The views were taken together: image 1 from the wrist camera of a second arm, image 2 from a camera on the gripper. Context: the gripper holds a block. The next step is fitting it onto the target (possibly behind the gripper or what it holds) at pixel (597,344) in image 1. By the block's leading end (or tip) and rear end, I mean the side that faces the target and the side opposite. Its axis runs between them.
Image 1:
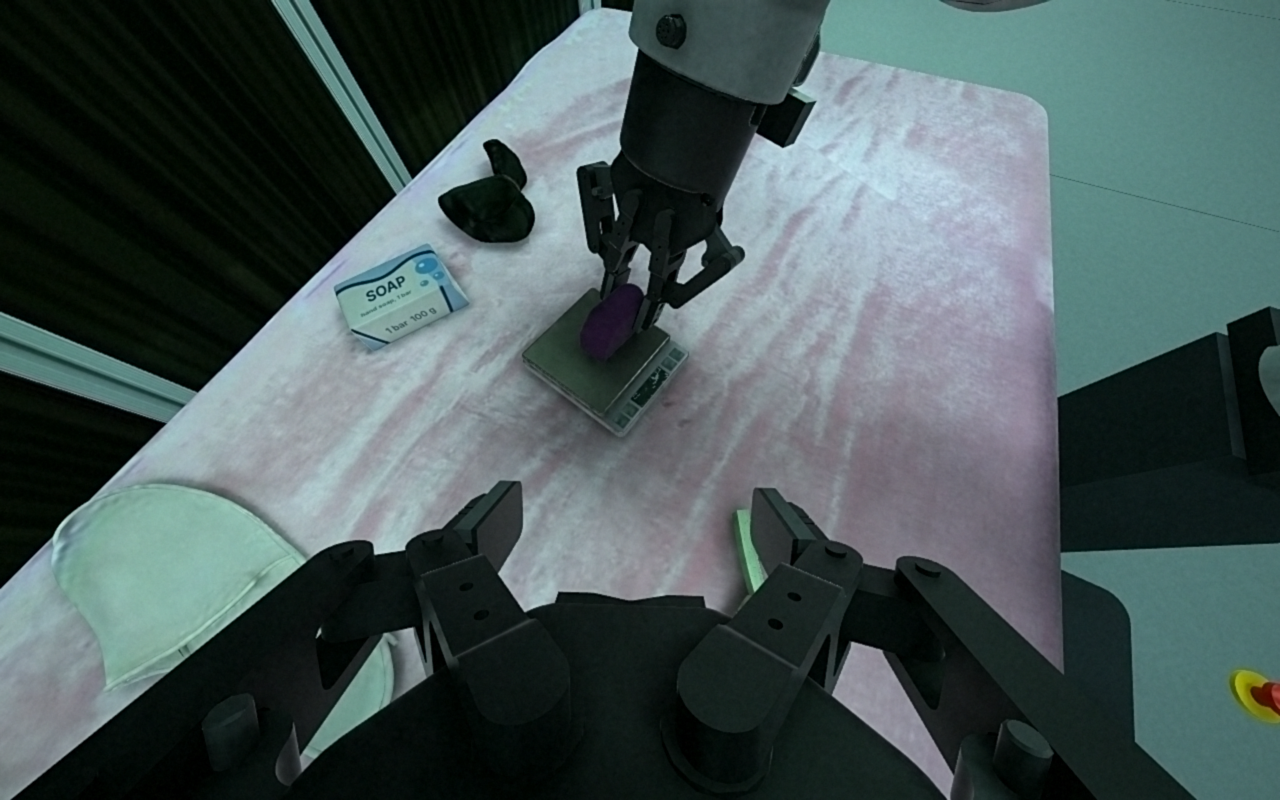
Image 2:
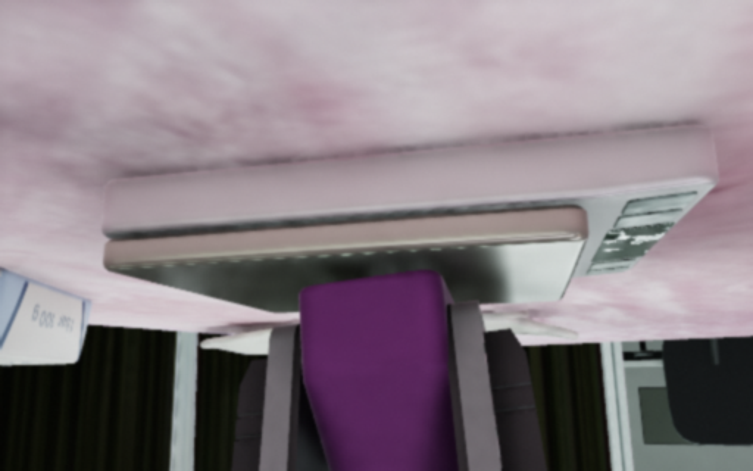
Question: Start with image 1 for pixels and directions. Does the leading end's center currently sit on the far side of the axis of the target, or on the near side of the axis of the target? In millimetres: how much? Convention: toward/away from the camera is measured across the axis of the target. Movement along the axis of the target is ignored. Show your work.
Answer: Image 1: leading end at (613, 332), target at (597, 344)
Image 2: leading end at (395, 312), target at (379, 288)
Let g be the gap along the axis, d the offset away from image 1's camera, and s the offset to the right in image 1
s ≈ 16.1 mm
In image 1 it looks 8.3 mm out along the axis: 0.55 g + 0.84 d - 0.04 s = 8.3
In image 2 it looks 5.4 mm out along the axis: 0.99 g - 0.07 d - 0.11 s = 5.4
Solving: g = 7.6 mm, d = 5.6 mm
So: Far side, 5.6 mm
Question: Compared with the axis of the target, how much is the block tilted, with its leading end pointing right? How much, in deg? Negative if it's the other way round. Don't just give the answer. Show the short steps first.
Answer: Leading end at (613, 332)
30 mm back along its center line: (616, 310)
If it were straight, that would be at (611, 310)
The difference has a component of 5.3 px right
At about 1.23 px/mm, that's 5.3 / 1.23 = 4.3 mm
Its rear end leans asin(4.3 / 30) = 8° that way, so its leading end points left
So: -8
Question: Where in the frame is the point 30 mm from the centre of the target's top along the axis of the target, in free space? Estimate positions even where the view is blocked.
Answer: (593, 324)
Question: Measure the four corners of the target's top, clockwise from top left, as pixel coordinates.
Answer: (519, 354), (592, 284), (673, 335), (602, 416)
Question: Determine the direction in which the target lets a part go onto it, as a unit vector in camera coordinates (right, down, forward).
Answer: [0.00, 0.41, 0.91]
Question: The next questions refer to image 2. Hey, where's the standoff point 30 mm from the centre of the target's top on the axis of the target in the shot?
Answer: (382, 411)
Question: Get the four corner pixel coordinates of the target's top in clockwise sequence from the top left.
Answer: (88, 269), (596, 237), (563, 301), (272, 314)
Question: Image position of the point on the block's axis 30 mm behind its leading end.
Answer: (409, 451)
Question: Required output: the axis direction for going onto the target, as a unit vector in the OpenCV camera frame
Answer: [-0.02, -0.98, 0.21]
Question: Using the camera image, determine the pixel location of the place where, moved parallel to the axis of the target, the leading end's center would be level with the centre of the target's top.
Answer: (394, 278)
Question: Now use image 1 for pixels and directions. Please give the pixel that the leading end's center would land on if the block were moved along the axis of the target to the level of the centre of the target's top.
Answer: (614, 337)
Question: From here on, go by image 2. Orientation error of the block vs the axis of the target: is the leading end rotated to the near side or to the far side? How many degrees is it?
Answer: Far side, 7°
